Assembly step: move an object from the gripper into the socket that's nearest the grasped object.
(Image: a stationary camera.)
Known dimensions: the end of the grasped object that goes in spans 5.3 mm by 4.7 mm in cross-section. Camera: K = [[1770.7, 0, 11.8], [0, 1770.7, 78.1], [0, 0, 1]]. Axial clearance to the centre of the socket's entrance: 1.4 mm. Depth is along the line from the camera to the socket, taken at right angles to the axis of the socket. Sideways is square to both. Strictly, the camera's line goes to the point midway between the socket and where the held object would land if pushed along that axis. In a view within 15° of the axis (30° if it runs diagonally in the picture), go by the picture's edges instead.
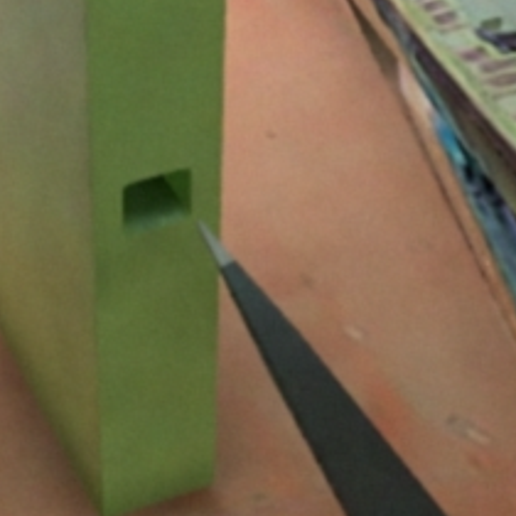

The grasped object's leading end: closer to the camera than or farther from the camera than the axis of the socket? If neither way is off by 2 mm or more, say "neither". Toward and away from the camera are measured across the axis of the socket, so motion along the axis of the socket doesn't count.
Farther

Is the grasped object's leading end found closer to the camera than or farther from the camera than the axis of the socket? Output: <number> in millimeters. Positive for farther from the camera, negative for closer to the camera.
5.3

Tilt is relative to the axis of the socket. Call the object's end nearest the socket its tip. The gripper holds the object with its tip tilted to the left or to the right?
The tip is tilted to the right.

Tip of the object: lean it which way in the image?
Left

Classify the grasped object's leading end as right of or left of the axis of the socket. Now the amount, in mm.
Right, 2.0 mm

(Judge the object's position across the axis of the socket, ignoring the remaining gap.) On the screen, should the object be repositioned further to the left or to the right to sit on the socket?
It should be repositioned further to the left.

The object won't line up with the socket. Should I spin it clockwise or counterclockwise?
Spin it 19° clockwise.

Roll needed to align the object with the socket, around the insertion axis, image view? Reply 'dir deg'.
cw 19
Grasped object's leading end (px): (201, 229)
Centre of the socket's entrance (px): (157, 202)
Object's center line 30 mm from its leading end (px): (345, 448)
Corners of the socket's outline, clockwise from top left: (122, 185), (191, 165), (190, 218), (123, 237)
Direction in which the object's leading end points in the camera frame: [-0.33, -0.56, 0.76]
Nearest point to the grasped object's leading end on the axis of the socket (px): (163, 210)
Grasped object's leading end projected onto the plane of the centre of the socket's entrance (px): (195, 220)
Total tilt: 2 deg
